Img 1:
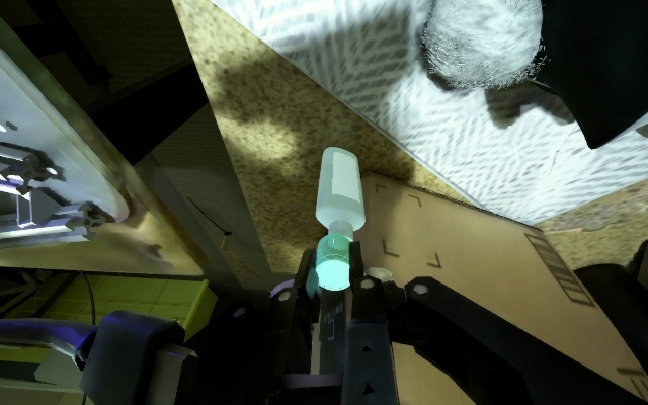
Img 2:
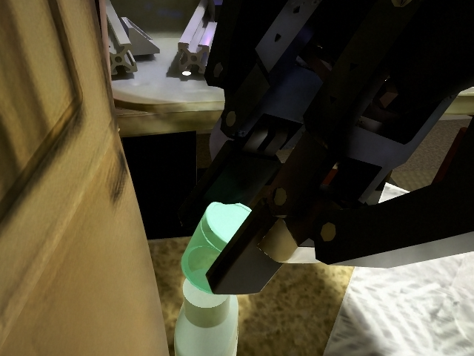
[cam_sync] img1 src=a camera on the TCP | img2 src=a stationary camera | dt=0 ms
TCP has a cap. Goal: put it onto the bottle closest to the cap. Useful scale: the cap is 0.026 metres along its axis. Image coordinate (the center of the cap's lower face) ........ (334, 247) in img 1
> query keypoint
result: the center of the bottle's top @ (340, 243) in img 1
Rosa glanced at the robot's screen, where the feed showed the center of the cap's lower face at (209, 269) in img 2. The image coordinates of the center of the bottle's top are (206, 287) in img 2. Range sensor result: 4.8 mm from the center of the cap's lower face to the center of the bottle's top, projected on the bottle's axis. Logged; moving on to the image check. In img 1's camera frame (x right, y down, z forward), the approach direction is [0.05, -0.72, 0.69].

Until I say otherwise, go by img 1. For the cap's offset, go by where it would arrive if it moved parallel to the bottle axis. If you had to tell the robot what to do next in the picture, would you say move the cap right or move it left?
I'd say move it right.
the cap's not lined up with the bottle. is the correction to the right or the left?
to the right
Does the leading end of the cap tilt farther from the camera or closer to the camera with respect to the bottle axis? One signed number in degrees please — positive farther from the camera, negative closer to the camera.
21
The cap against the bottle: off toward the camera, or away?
toward the camera
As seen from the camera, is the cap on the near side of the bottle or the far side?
near
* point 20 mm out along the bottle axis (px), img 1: (340, 270)
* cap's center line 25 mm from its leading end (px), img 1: (334, 275)
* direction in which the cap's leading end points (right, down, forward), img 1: [0.05, -0.43, 0.90]
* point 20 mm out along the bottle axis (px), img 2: (206, 251)
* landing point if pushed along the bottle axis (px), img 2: (209, 277)
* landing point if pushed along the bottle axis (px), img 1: (334, 241)
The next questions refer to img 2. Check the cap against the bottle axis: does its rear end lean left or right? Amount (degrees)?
right, 21°
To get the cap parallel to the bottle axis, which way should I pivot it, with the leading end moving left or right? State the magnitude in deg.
right, 21°
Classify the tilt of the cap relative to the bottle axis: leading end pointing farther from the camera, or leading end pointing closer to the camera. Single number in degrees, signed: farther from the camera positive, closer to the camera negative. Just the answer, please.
-3
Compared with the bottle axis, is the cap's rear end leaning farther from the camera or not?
yes
